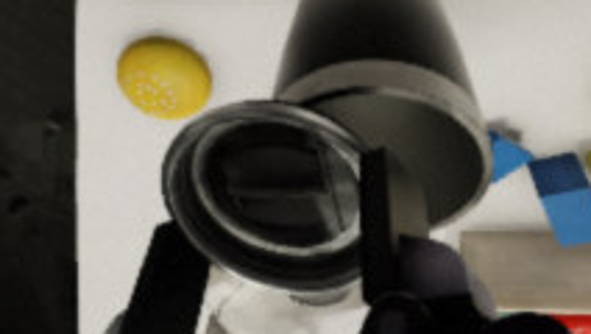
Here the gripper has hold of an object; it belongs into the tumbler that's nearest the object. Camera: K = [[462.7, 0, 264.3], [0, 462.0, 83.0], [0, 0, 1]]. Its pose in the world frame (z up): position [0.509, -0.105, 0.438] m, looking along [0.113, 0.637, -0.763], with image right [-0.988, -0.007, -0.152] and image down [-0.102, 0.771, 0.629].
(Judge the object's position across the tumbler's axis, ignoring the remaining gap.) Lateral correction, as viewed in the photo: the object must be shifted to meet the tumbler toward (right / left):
Right
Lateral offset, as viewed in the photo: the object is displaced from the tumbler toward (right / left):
Left
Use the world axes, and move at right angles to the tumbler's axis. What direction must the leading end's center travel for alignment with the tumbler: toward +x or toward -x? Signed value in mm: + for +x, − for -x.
-27.1
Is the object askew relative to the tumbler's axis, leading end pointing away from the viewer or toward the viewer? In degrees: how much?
Away, 10.0 degrees
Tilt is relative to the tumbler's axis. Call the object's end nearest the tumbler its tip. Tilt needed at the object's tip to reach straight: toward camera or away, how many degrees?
Toward, 10.0°
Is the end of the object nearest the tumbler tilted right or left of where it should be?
right
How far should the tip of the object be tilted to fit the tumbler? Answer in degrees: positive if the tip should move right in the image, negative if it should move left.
-6.5°
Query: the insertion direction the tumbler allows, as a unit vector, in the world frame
[0.00, 0.00, -1.00]
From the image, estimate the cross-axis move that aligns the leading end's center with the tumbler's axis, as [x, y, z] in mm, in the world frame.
[-27.1, -2.4, 0.0]
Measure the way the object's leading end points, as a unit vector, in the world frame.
[-0.12, 0.17, -0.98]
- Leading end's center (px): (281, 185)
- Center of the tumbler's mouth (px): (370, 173)
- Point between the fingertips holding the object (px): (278, 187)
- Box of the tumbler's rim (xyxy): [268, 94, 483, 234]
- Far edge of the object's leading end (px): (279, 256)
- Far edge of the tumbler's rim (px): (361, 233)
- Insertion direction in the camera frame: [0.15, -0.63, 0.76]
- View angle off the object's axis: 43.5 degrees
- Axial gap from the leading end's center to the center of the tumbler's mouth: 7.2 mm
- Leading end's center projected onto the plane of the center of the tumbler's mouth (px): (284, 168)
